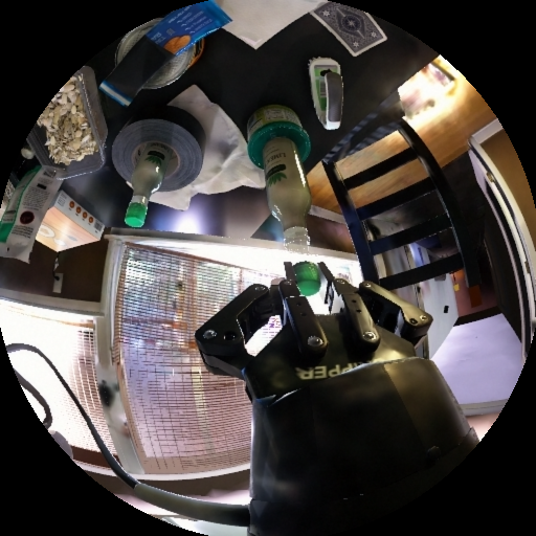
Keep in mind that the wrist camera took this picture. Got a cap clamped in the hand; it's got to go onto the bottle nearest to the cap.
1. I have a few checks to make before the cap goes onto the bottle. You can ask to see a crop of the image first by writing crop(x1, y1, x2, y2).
crop(240, 210, 350, 320)
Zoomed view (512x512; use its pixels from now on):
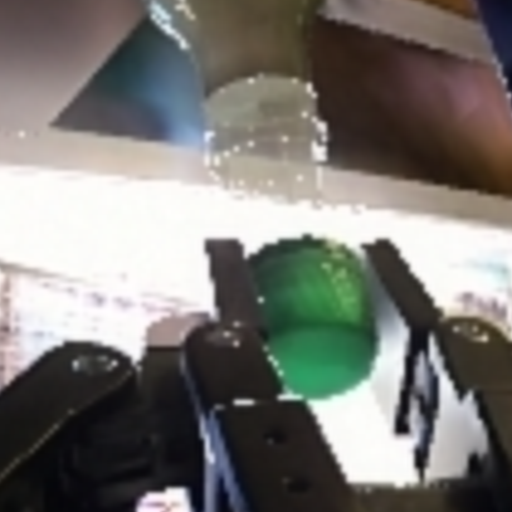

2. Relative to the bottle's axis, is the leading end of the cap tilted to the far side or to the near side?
Far side

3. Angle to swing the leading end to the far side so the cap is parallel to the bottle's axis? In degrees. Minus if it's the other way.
-24

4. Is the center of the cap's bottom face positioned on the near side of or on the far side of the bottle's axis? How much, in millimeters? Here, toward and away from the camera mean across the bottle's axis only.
Unclear from this view: probably between 8.0 mm to the near side and 5.0 mm to the far side. A closer look or another angle would help.
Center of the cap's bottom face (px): x=299, y=278
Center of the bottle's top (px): x=278, y=235
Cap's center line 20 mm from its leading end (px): x=312, y=365
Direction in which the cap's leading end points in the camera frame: [0.00, -0.76, 0.65]
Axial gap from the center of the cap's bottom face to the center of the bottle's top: 9.6 mm
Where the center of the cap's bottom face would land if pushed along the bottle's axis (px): x=292, y=230
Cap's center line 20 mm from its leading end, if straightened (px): x=313, y=381
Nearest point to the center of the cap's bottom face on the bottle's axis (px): x=285, y=282
